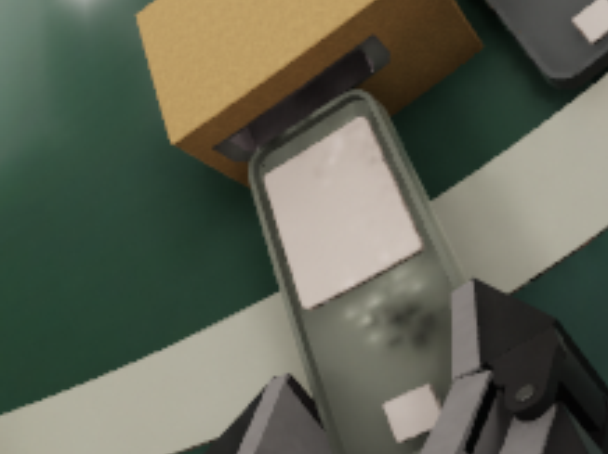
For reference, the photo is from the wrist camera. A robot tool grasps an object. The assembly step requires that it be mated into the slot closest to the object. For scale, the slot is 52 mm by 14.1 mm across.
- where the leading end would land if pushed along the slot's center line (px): (309, 123)
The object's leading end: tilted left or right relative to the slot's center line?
right
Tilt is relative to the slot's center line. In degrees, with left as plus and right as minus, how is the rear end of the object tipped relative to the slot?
+5°
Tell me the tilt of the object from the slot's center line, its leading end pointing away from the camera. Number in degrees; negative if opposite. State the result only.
1
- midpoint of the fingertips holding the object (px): (396, 365)
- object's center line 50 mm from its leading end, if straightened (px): (372, 248)
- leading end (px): (310, 126)
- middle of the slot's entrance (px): (304, 104)
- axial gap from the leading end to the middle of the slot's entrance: 2 mm
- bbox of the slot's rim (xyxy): [232, 47, 373, 151]
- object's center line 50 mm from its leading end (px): (358, 253)
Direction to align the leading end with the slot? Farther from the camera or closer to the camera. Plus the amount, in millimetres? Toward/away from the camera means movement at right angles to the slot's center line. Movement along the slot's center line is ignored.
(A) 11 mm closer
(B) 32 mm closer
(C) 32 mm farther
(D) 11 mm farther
A
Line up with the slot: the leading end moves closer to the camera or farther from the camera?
closer
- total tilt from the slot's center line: 5°
